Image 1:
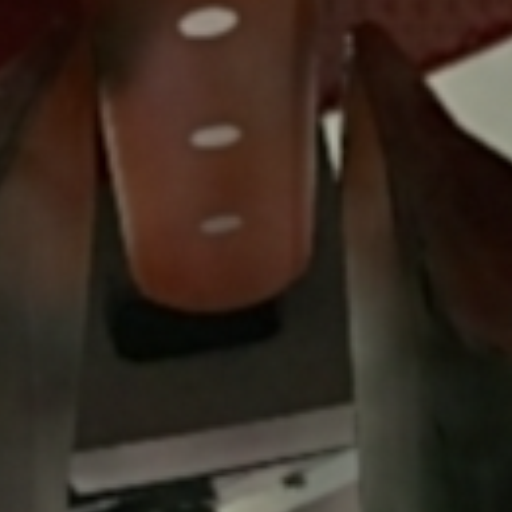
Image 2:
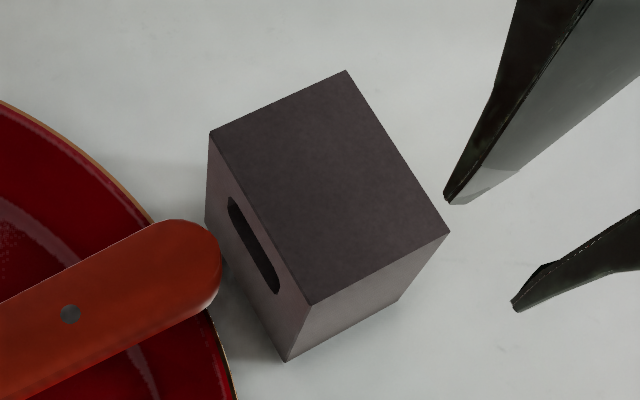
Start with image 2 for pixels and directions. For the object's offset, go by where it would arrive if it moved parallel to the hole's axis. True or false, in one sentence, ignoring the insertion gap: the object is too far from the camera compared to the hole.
True, it is too far from the camera.

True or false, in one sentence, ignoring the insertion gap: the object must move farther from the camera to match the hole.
False, it must not move farther from the camera.

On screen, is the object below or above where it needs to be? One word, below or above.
above

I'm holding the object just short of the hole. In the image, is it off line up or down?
up
